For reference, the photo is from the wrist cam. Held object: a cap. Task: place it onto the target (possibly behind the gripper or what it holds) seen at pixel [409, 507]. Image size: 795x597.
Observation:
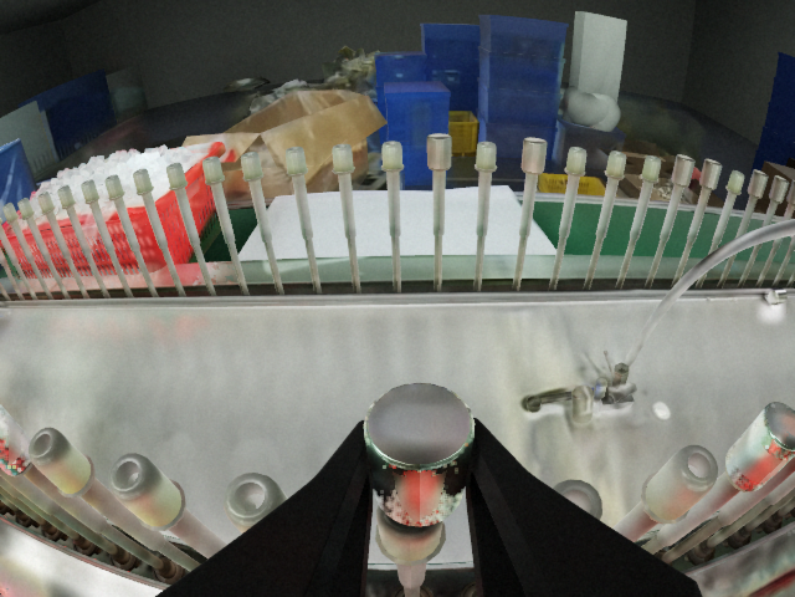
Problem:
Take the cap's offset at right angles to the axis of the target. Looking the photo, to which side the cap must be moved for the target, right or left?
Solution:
Left

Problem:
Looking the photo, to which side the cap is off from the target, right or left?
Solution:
Right

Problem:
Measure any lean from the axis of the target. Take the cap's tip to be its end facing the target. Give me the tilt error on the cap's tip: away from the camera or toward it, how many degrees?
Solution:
Toward the camera, 4°

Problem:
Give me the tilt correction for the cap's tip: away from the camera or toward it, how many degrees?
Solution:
Away from the camera, 4°

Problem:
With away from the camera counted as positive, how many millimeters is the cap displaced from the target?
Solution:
4.7 mm

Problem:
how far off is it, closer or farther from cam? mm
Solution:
farther, 4.7 mm
